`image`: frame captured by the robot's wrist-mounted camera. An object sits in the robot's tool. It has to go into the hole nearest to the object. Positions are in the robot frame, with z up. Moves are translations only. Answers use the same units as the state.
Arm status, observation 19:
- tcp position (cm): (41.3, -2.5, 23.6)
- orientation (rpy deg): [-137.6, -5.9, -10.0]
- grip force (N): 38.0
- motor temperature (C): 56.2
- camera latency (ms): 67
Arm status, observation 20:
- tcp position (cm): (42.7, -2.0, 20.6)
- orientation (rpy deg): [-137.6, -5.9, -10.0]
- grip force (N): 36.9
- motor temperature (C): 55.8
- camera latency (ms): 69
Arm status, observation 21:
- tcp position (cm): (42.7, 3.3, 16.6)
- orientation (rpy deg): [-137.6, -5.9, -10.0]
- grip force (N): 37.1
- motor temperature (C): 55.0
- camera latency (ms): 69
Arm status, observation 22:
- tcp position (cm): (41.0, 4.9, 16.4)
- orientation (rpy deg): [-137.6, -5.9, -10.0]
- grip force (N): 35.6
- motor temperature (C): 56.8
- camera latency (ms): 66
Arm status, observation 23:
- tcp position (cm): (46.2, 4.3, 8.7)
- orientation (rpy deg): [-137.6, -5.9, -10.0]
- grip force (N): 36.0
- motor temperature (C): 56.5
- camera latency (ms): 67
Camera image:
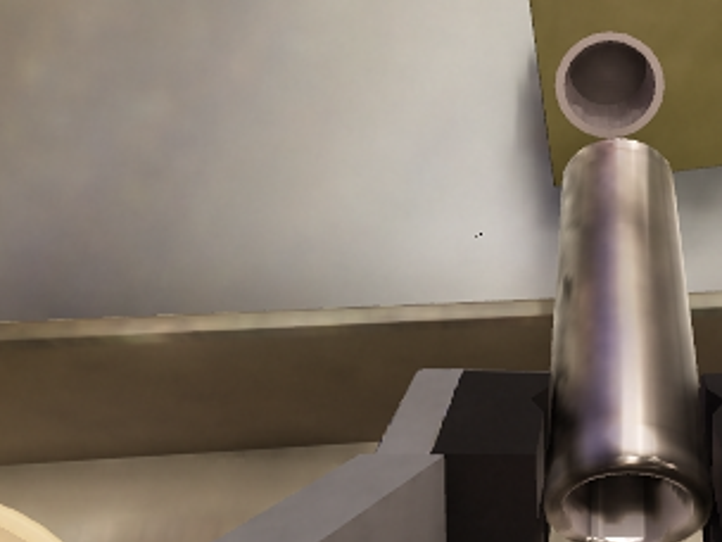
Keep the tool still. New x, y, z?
(46.2, 4.3, 8.7)

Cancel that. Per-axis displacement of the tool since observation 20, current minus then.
(3.5, 6.3, -11.9)

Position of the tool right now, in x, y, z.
(46.2, 4.3, 8.7)
